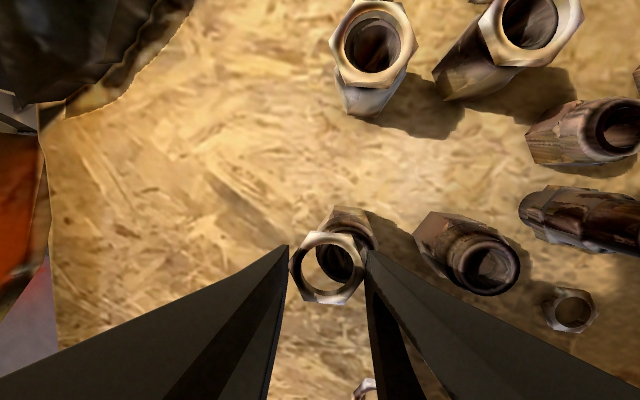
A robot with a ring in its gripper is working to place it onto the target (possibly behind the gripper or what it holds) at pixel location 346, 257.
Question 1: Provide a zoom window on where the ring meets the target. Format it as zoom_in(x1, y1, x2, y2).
zoom_in(240, 150, 420, 330)
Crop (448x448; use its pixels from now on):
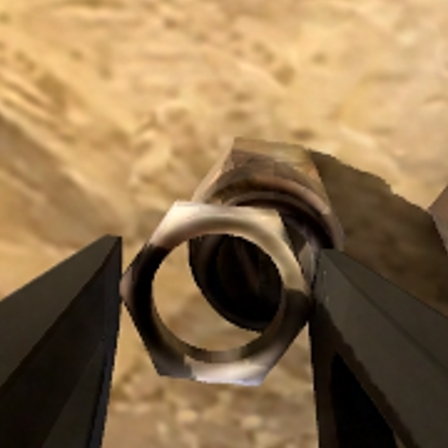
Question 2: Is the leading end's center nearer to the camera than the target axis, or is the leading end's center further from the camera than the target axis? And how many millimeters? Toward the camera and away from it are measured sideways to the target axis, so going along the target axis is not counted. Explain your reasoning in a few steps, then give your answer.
Leading end at [217, 288], target at [265, 266]
Gap along the axis ≈ 2.8 mm
Pushed straight on, it lands at [218, 281]
Its miss has a component of 19.0 px further from the camera
Scale that way ≈ 6.36 px/mm
Offset = 19.0 / 6.36 = 3.0 mm
Answer: further, 3.0 mm
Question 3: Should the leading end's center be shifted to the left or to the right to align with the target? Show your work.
Leading end at [217, 288], target at [265, 266]
Gap along the axis ≈ 2.8 mm
Pushed straight on, it lands at [218, 281]
Its miss has a component of 45.9 px to the left
Scale that way ≈ 6.62 px/mm
Offset = 45.9 / 6.62 = 6.9 mm
Answer: right
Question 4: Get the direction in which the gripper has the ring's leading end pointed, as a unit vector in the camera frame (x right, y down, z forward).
[0.00, -0.10, 0.99]
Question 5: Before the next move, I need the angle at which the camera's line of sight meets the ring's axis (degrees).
21°
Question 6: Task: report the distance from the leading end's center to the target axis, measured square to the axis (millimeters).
7.6 mm
